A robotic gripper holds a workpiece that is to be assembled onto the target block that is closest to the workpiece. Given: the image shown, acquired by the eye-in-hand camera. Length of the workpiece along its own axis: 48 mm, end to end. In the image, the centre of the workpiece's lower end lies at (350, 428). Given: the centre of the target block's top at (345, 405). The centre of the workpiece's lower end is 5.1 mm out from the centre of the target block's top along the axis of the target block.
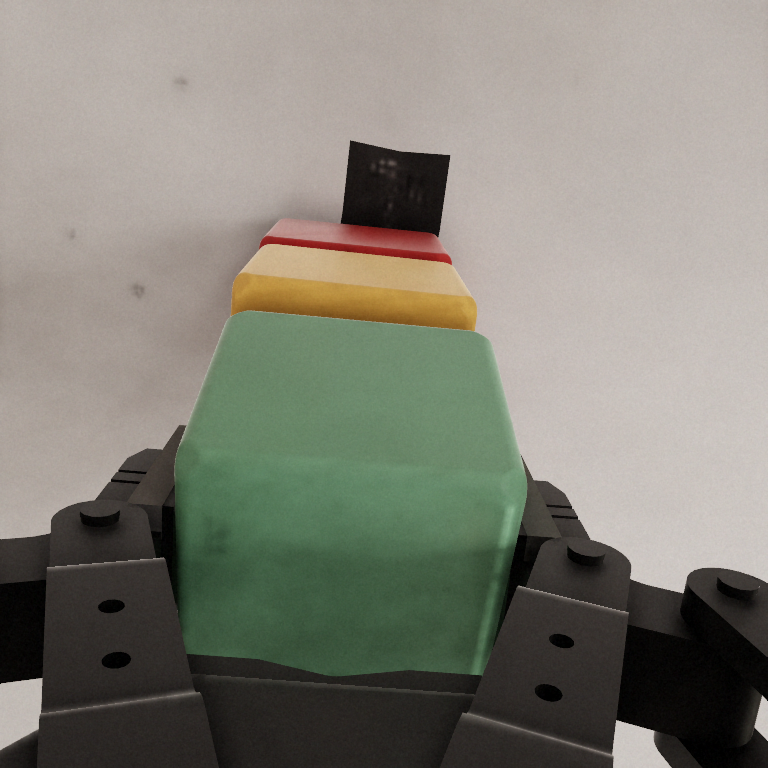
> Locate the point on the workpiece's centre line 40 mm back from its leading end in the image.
(342, 568)

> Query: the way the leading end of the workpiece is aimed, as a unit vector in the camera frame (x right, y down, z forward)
[0.00, -0.49, 0.87]

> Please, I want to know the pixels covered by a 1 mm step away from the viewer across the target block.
4.8

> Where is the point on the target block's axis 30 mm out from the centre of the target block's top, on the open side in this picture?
(340, 463)

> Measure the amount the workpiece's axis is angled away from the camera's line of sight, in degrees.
32°

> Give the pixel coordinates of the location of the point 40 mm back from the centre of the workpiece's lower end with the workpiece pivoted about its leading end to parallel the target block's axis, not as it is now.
(346, 520)

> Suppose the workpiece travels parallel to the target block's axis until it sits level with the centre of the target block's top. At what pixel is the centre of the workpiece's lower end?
(351, 419)

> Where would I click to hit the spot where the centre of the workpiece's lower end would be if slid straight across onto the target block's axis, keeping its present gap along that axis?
(344, 414)

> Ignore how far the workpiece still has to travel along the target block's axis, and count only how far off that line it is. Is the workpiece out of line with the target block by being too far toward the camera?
No

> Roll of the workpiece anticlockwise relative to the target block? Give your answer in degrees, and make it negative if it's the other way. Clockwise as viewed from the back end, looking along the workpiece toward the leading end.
+1

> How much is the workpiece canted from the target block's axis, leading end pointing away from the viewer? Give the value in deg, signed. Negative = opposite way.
-12

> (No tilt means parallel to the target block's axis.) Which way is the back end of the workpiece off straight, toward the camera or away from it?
Away from the camera, by 12°.

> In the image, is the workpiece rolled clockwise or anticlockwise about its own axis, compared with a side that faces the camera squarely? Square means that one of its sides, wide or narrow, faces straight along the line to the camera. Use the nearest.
clockwise

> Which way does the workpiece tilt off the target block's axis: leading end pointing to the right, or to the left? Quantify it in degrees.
0°

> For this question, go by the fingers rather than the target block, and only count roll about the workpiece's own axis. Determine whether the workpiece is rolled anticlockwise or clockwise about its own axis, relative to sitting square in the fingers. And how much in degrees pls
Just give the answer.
clockwise, 1°
